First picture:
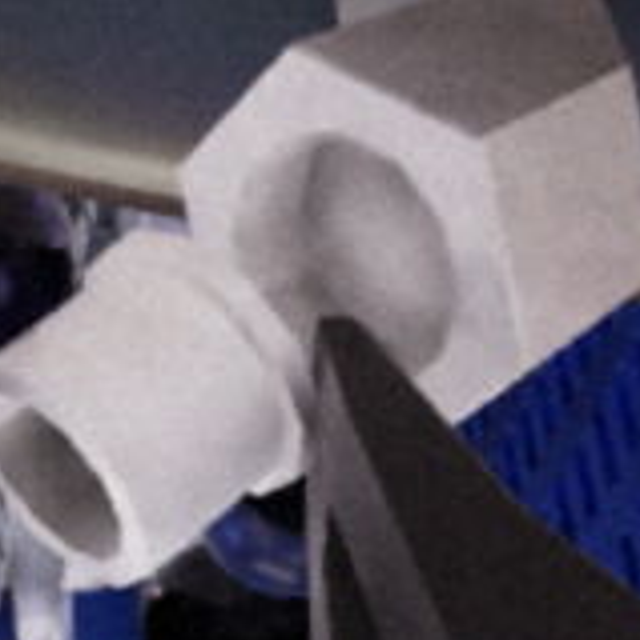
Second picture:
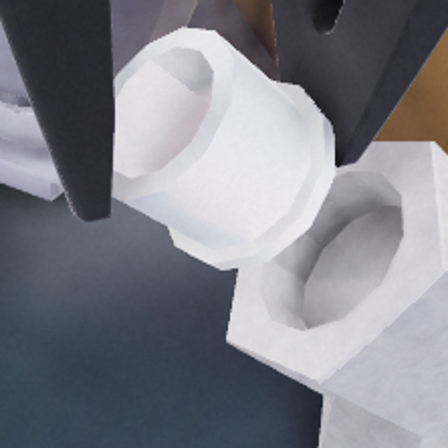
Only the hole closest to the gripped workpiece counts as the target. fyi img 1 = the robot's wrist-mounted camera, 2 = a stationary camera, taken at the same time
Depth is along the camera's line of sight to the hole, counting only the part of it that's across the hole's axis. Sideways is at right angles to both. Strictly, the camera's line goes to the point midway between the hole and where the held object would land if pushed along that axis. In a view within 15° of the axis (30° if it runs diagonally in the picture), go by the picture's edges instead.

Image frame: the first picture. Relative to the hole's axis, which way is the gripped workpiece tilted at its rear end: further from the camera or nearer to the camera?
Further

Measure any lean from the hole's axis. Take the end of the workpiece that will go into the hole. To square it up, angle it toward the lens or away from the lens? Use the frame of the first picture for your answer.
Away from the lens

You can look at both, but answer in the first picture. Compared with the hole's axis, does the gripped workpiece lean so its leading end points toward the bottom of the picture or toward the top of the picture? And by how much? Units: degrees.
Up, 10.0°

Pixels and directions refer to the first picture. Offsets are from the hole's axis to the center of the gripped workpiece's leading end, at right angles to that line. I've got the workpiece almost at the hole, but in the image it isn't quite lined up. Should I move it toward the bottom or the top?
top

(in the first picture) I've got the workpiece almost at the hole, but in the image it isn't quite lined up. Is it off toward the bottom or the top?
bottom
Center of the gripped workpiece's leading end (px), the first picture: [209, 356]
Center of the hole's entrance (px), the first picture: [338, 264]
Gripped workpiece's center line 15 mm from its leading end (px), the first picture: [71, 462]
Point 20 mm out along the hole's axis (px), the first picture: [184, 341]
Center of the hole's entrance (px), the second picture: [327, 247]
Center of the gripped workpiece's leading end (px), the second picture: [249, 175]
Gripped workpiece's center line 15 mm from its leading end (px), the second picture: [168, 119]
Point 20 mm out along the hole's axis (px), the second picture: [229, 171]
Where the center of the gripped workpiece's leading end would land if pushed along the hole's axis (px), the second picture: [339, 245]
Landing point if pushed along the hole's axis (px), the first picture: [348, 285]

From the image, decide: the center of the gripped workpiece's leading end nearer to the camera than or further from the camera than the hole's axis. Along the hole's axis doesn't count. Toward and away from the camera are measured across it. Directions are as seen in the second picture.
Nearer

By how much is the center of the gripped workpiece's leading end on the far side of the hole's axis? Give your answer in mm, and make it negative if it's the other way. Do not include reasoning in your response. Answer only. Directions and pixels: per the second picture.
-2
